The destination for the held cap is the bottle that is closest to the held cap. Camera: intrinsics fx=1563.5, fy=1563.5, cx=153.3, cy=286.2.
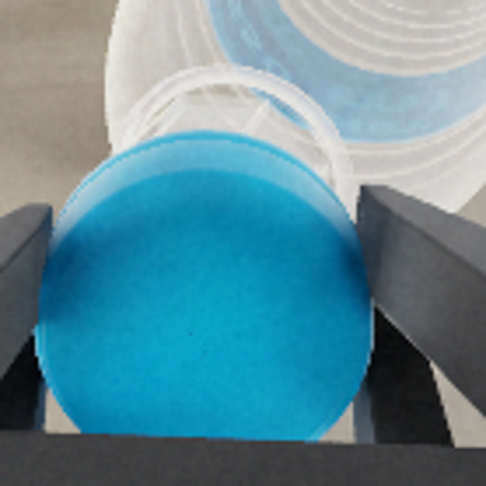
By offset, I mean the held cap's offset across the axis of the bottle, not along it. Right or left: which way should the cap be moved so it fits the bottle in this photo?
left
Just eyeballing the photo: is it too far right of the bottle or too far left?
It's too far right.
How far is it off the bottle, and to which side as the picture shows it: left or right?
6 mm to the right
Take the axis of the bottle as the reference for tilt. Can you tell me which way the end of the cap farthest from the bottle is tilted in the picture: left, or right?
Right
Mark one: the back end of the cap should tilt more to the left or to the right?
left
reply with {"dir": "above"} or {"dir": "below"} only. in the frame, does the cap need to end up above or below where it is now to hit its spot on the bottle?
{"dir": "below"}
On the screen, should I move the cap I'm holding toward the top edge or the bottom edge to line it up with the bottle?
bottom
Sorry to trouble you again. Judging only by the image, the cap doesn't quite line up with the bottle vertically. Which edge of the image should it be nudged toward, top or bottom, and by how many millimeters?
Bottom, 4 mm
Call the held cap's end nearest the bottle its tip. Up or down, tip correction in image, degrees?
Up 4°
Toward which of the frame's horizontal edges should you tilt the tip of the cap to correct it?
Toward the top edge
